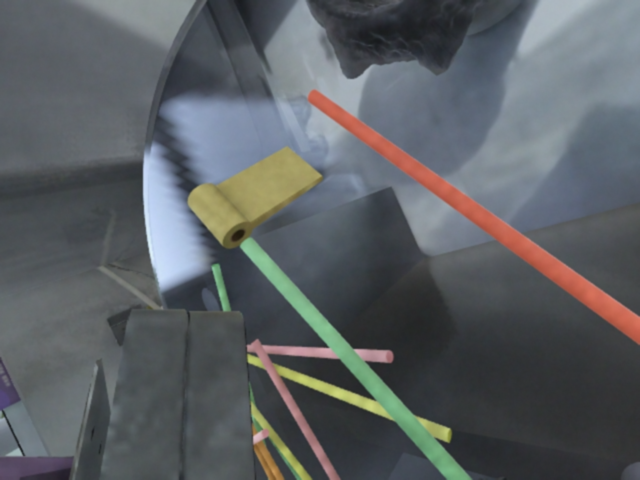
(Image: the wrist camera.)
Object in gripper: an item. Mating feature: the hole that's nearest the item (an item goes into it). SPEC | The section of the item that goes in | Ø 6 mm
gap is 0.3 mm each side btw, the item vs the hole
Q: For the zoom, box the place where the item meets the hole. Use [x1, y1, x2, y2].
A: [210, 200, 310, 300]
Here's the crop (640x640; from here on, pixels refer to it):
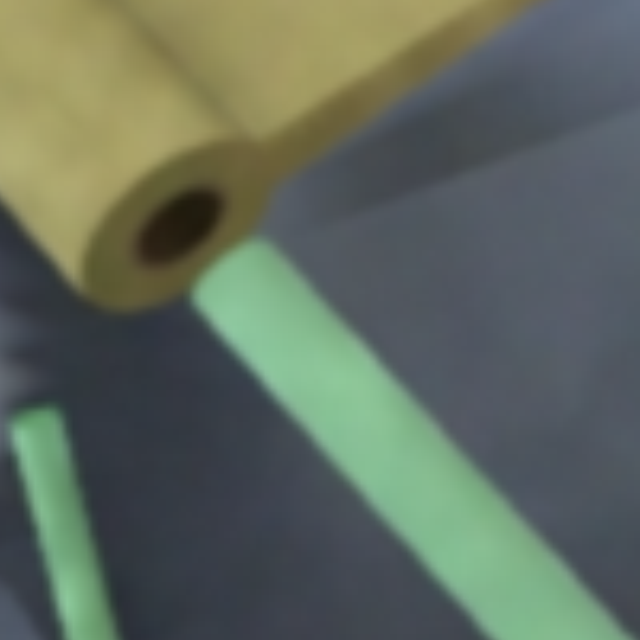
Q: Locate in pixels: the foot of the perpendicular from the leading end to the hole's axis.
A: [253, 308]
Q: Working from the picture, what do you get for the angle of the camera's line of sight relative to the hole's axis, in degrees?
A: 59 degrees
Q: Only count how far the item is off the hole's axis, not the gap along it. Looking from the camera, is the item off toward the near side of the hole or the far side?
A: Near side
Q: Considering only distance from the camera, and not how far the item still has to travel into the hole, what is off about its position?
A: It is too close to the camera
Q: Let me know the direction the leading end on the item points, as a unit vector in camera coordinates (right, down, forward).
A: [-0.68, -0.70, 0.21]
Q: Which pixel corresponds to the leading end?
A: [231, 272]
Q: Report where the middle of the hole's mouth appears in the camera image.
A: [180, 226]
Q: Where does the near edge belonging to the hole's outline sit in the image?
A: [162, 206]
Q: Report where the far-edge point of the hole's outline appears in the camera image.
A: [197, 245]
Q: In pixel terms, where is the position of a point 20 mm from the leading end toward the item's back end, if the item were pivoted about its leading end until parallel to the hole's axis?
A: [429, 492]
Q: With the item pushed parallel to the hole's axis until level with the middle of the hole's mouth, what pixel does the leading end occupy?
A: [155, 188]
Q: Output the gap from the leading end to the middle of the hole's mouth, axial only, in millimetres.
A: 8.3 mm
